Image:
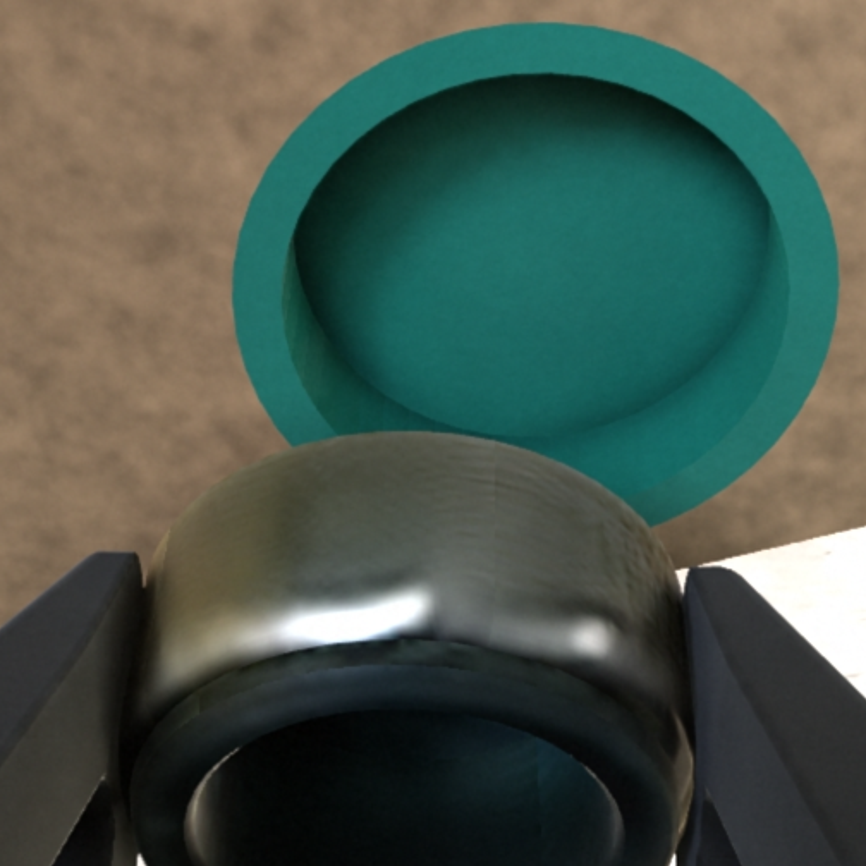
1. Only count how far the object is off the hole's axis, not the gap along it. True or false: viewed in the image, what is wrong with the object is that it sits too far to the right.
False
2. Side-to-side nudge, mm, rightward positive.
8.6 mm
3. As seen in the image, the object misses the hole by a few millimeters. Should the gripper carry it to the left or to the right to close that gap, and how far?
To the right, 8.6 mm
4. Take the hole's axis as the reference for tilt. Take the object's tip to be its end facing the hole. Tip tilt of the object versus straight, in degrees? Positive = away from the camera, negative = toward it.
-9°
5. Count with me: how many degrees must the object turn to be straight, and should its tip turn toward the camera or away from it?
9 degrees, away from the camera.
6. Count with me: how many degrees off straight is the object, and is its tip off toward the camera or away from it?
9 degrees, toward the camera.
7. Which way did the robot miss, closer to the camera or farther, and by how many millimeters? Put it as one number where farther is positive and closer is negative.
+10.0 mm
